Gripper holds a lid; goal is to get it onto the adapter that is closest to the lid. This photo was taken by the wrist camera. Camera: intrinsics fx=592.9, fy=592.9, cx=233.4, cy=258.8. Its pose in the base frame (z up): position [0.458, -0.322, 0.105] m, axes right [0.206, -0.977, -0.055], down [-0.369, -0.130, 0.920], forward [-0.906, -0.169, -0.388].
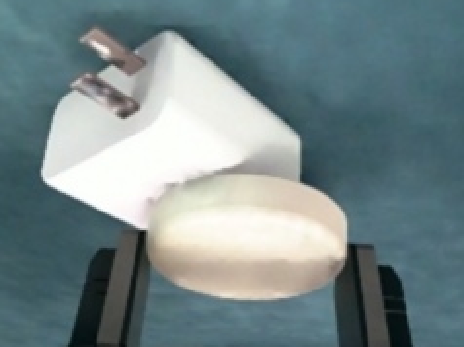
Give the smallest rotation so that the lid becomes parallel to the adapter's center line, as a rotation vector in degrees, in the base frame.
[0, -2, 0]
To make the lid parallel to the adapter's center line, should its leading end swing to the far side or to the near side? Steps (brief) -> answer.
If it were straight, the lid would be seen about 64° from end-on
It's seen about 62° from end-on
Its back end leans 64 - 62 = 2° to the near side, so its leading end points to the far side
Answer: near side
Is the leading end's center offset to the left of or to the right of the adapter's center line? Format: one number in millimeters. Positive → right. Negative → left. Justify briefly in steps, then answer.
Leading end at (247, 227), adapter at (170, 201)
Gap along the axis ≈ 2.1 mm
Pushed straight on, it lands at (247, 220)
Its miss has a component of 78.2 px right
Scale that way ≈ 3.62 px/mm
Offset = 78.2 / 3.62 = 21.6 mm
Answer: 21.6
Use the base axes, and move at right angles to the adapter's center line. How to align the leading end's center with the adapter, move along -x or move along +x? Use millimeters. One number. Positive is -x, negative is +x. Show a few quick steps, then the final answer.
Move right ≈ -21.6 mm, along [0.13, -0.99, 0.00]
Move to the far side ≈ -7.5 mm, along [-0.99, -0.13, 0.00]
x: -21.6 × 0.13 + -7.5 × -0.99 = 4.6 mm
Answer: -4.6
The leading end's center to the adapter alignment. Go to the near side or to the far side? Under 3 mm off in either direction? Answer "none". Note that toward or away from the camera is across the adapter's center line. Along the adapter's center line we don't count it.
near side
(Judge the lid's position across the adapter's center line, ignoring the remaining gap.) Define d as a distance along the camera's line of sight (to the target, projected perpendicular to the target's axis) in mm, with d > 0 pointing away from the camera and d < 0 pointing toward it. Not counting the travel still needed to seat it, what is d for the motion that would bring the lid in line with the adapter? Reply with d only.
-7.5
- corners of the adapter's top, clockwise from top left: (41, 185), (155, 126), (293, 216), (180, 251)
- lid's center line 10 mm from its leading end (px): (245, 259)
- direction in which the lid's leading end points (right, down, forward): [0.05, -0.90, 0.42]
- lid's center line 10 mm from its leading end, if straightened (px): (245, 259)
